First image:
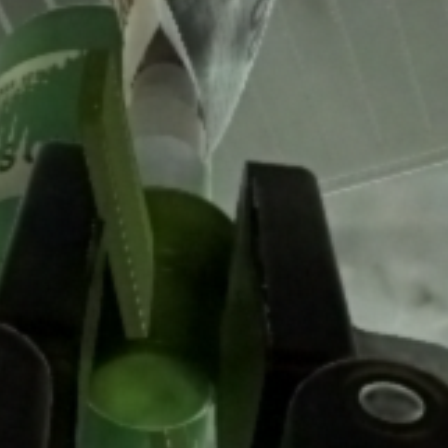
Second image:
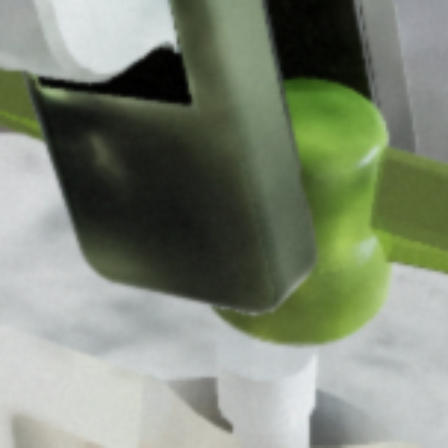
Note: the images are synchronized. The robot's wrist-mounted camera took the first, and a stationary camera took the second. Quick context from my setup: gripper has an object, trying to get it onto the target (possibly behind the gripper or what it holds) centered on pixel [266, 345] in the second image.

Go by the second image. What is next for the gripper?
Tilt the object's back end 4° left and 3° away from the camera, pivoting on its leading end. Shift the object 2 mm left and 1 mm away from the camera. Then slide it straight on.
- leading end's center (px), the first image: [157, 237]
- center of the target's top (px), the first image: [157, 172]
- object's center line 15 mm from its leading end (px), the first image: [149, 347]
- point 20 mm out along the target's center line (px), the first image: [149, 297]
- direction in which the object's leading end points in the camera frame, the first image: [0.07, -0.71, 0.70]
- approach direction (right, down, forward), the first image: [0.06, -0.65, 0.76]
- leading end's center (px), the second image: [290, 291]
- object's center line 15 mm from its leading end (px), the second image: [305, 169]
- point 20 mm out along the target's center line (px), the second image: [265, 182]
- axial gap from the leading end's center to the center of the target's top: 8 mm
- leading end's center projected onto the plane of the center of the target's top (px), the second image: [290, 351]
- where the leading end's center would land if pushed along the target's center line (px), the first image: [160, 191]
